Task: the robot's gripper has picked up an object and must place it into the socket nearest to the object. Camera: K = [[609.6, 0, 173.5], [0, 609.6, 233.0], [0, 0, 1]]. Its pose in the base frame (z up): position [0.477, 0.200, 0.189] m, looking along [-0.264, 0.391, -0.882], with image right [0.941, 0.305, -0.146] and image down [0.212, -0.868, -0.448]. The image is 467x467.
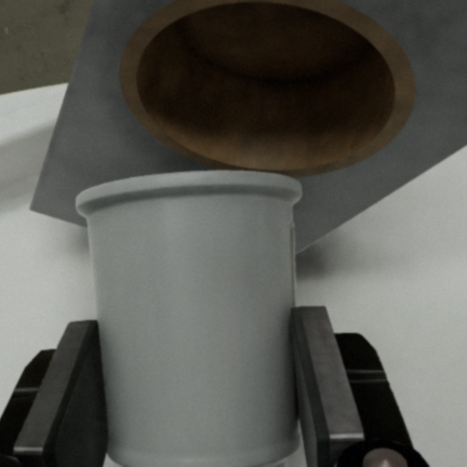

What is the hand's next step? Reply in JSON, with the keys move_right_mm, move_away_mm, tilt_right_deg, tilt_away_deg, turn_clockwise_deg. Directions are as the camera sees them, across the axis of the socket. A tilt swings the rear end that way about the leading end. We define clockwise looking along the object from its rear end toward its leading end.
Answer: {"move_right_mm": 11.0, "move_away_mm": -18.7, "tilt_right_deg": -13, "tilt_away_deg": -19, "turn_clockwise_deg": 0}

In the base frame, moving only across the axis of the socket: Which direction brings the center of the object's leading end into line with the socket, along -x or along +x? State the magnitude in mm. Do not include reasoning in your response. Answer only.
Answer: 14 mm +x

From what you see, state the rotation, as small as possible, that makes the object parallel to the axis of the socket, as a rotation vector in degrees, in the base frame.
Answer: [-21, -3, -10]

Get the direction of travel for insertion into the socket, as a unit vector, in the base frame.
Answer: [-0.13, 0.99, 0.00]
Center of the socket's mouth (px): (260, 101)
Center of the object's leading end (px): (187, 193)
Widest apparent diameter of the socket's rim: 260 px
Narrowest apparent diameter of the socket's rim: 166 px
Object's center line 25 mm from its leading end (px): (195, 314)
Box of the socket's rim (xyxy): [136, 1, 394, 170]
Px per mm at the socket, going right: 5.3
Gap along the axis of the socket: 12 mm
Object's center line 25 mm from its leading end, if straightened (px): (166, 306)
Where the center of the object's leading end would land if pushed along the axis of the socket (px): (197, 146)
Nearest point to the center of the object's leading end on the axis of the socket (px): (252, 153)
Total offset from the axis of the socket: 22 mm
